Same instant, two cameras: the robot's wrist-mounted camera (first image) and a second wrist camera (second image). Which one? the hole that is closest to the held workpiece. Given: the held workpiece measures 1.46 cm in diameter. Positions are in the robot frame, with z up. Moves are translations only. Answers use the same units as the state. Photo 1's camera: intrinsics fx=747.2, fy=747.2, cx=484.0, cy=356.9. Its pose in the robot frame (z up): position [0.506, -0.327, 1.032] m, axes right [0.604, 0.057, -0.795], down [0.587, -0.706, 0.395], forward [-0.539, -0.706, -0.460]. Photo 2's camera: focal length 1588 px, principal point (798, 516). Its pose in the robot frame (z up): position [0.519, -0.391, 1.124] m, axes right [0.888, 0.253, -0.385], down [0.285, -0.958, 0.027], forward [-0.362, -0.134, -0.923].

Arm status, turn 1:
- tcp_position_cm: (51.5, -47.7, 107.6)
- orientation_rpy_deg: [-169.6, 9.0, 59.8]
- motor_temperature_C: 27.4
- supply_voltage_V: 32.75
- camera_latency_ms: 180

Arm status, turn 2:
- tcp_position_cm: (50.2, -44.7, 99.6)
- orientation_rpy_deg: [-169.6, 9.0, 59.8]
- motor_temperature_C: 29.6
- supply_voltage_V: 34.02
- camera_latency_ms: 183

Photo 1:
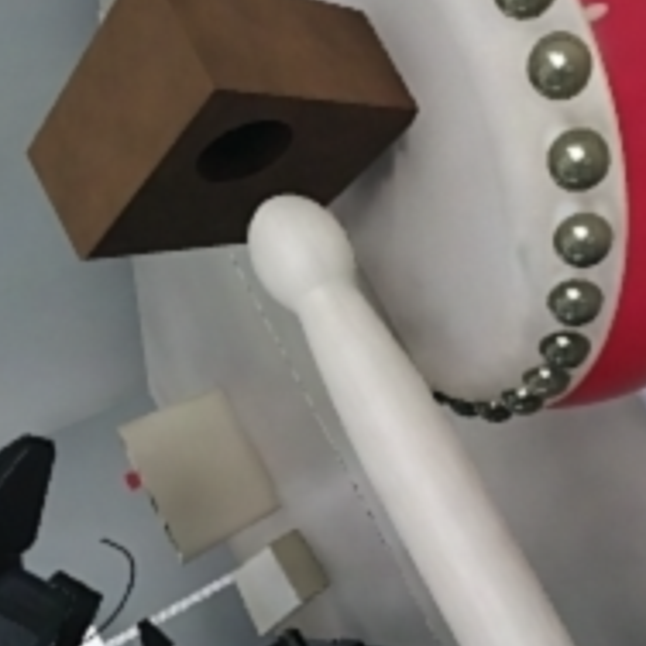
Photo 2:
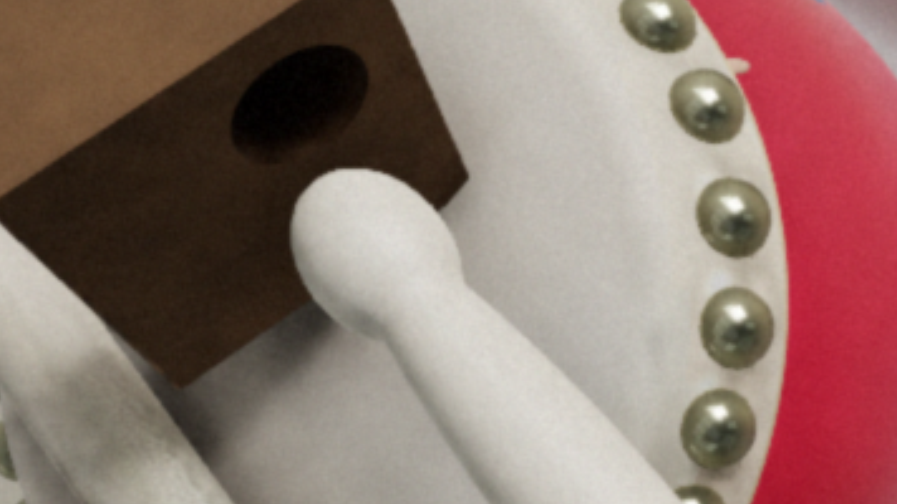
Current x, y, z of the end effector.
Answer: (50.2, -44.7, 99.6)
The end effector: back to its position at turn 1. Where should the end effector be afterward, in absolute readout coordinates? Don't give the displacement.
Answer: (51.5, -47.7, 107.6)
